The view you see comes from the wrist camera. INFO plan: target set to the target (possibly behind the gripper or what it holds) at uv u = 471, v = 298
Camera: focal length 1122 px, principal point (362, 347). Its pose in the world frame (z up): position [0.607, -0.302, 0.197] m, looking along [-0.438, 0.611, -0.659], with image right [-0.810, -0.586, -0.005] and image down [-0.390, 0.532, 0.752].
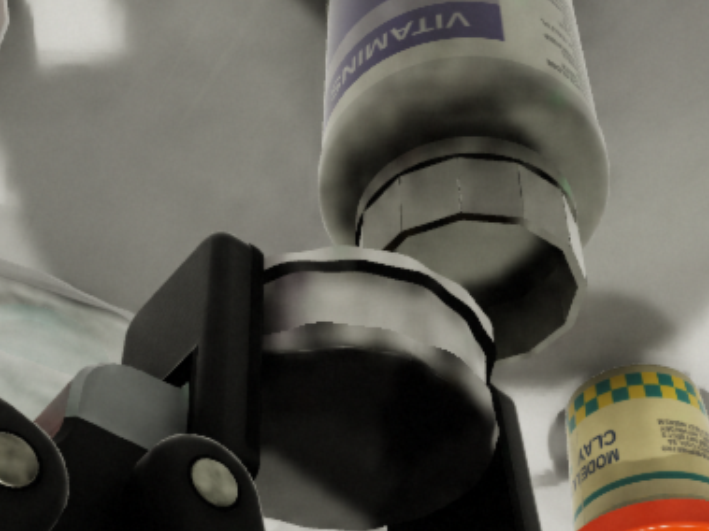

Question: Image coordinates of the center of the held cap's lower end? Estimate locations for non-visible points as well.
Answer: (341, 356)
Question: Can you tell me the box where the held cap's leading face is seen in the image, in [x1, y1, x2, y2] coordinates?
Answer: [189, 246, 494, 446]
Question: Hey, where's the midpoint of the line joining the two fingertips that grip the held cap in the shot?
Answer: (329, 350)
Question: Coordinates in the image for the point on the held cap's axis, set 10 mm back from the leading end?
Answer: (339, 417)
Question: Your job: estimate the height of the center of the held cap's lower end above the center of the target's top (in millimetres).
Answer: 19.0 mm
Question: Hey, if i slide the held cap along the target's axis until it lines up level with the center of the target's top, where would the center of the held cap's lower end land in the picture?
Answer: (344, 255)
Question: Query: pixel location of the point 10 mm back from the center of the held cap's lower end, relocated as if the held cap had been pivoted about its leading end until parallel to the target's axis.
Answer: (340, 417)
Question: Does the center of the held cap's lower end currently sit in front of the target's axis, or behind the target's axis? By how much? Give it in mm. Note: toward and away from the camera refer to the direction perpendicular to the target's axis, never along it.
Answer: In front, 9.7 mm
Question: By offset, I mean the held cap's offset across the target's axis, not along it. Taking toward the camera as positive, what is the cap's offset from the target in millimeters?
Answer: 9.7 mm
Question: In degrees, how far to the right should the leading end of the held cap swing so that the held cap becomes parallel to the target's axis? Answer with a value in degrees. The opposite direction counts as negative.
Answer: -1
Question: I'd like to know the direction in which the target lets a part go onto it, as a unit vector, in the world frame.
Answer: [0.00, 0.00, -1.00]
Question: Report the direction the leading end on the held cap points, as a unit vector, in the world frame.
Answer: [-0.01, -0.01, -1.00]
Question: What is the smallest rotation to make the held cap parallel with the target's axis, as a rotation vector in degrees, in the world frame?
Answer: [0, 0, 0]
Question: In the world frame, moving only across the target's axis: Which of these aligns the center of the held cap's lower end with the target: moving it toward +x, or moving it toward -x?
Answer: -x
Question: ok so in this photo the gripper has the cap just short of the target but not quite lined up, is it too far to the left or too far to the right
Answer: too far to the left
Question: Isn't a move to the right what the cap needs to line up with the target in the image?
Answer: Yes
